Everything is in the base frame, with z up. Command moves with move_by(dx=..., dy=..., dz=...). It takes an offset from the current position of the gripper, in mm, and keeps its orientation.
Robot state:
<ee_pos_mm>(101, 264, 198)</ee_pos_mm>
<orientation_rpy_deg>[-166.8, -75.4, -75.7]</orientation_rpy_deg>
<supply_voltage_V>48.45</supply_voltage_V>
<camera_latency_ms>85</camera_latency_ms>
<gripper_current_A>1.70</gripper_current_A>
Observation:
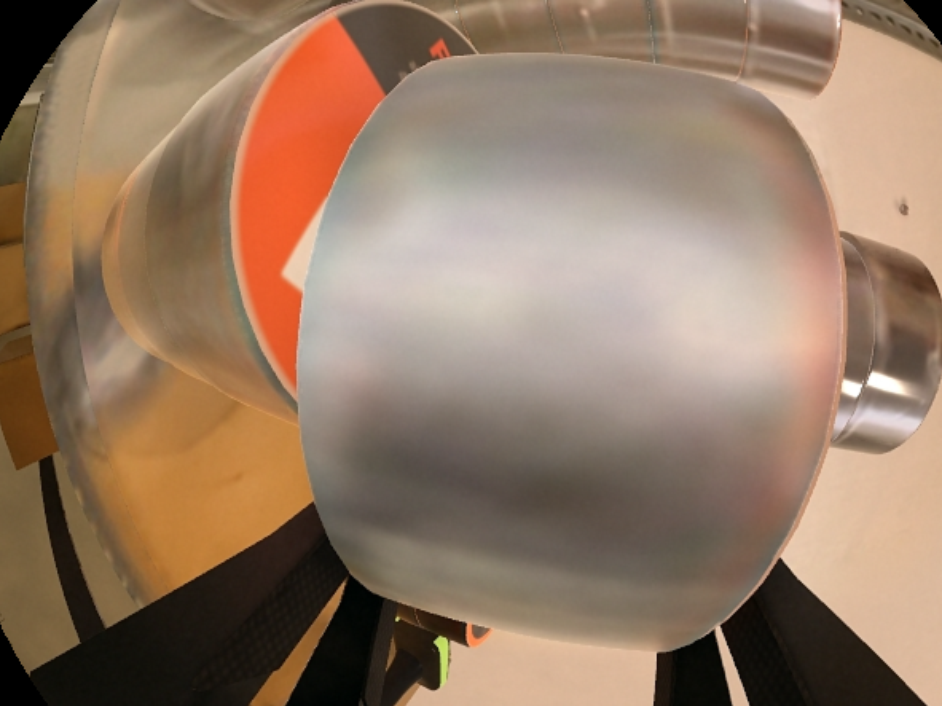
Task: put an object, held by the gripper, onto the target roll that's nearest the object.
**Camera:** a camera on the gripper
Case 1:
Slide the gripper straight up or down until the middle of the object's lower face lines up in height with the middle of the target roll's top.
move_by(dx=0, dy=0, dz=-13)
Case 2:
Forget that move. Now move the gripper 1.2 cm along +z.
move_by(dx=0, dy=0, dz=12)
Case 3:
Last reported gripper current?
1.70 A
